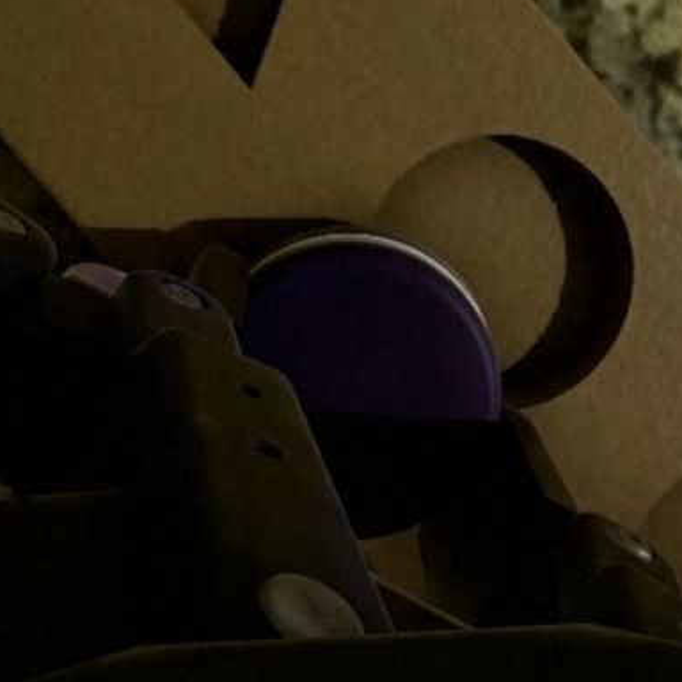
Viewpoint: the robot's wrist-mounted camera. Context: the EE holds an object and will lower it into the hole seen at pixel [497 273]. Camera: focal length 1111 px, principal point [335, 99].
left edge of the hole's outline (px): [359, 275]
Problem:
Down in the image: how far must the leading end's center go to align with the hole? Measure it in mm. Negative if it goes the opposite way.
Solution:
-11.8
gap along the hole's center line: 3.5 mm
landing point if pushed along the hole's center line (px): [346, 356]
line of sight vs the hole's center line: 15.4°
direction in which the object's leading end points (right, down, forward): [0.01, -0.10, 0.99]
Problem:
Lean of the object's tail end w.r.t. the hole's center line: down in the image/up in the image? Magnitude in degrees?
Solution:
down, 5.0°
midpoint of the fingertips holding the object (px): [334, 390]
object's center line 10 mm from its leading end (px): [348, 387]
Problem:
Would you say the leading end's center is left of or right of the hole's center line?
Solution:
left
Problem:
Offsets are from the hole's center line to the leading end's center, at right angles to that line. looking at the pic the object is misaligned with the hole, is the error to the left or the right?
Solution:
to the left
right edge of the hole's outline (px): [633, 271]
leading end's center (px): [348, 362]
